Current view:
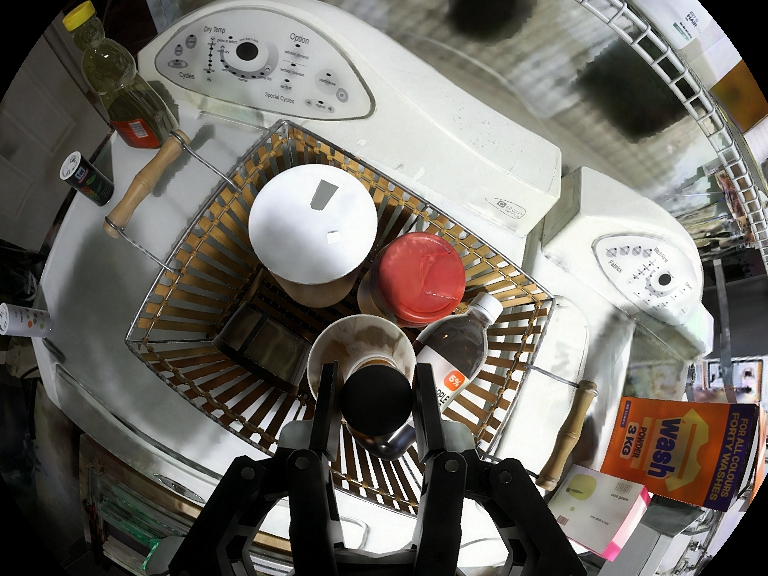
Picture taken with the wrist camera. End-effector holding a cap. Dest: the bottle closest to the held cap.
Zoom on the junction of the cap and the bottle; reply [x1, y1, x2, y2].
[320, 300, 460, 440]
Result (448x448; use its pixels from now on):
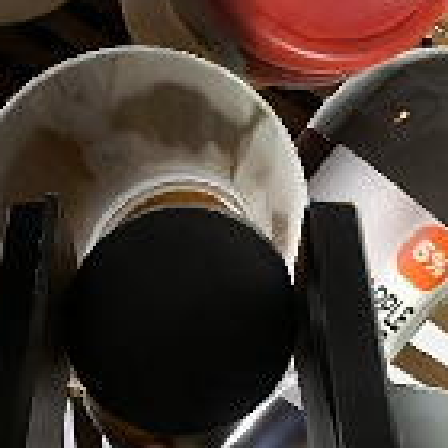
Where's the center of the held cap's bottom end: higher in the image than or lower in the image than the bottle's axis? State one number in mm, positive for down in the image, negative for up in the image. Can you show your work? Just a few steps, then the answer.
Leading end at [185, 309], bottle at [181, 270]
Gap along the axis ≈ 4.9 mm
Pushed straight on, it lands at [178, 303]
Its miss has a component of 32.3 px down in the image
Scale that way ≈ 6.9 px/mm
Offset = 32.3 / 6.9 = 4.7 mm
Answer: +4.7
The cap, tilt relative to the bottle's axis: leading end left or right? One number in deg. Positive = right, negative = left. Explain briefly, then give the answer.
Leading end at [185, 309]
10 mm back along its center line: [182, 319]
If it were straight, that would be at [200, 325]
The difference has a component of 17.5 px left
At about 7.87 px/mm, that's 17.5 / 7.87 = 2.2 mm
Its tail end leans asin(2.2 / 10) = 13° that way, so its leading end points right
Answer: +13
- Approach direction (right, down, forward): [-0.21, 0.17, 0.96]
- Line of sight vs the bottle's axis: 14°
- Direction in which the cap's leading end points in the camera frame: [0.01, 0.24, 0.97]
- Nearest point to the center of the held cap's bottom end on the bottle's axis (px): [188, 276]
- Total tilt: 14°
